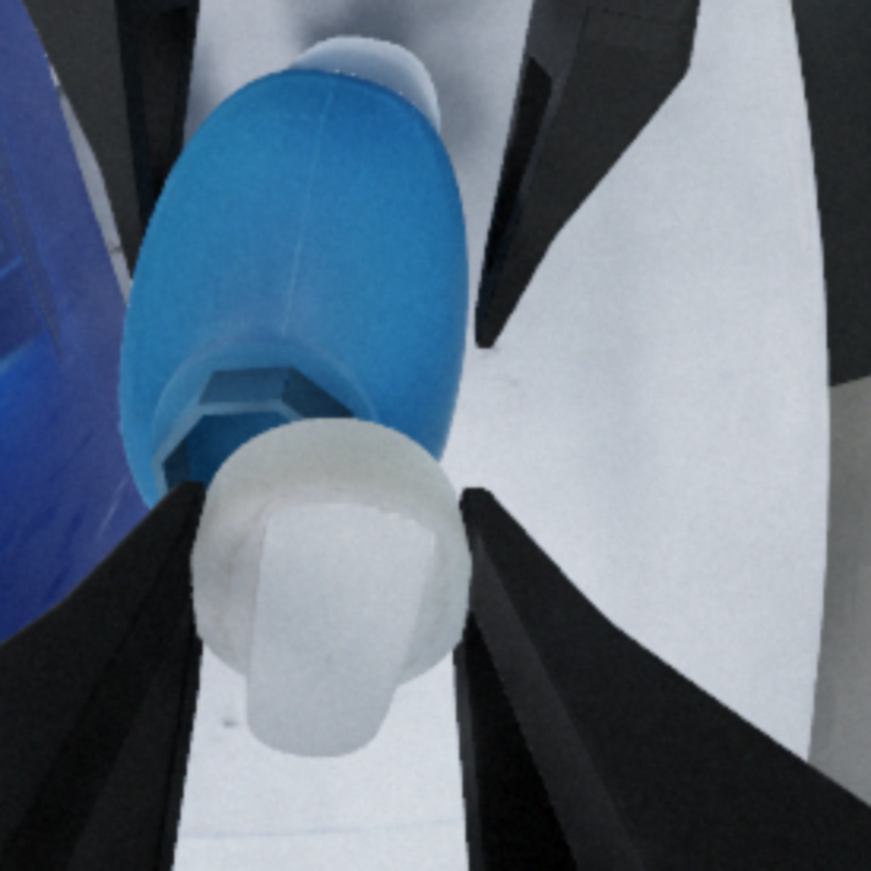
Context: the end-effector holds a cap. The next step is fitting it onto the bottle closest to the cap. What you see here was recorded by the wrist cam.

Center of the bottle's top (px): (253, 491)
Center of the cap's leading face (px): (331, 527)
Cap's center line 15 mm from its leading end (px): (329, 607)
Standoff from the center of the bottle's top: 2.4 mm
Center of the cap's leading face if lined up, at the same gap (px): (250, 501)
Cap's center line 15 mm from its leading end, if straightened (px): (319, 600)
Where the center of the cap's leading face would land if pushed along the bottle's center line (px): (332, 517)

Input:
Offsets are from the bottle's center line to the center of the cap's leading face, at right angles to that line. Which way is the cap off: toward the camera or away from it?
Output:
Away from the camera, 1.0 mm.

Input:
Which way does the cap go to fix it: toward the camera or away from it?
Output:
Toward the camera, 1.0 mm.

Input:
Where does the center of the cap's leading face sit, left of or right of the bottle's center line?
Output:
Right

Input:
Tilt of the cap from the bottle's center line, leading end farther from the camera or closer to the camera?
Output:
Closer

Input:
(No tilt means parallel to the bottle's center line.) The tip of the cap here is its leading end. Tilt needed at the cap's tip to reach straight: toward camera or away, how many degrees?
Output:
Away, 3.0°
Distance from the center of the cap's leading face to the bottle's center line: 10.4 mm
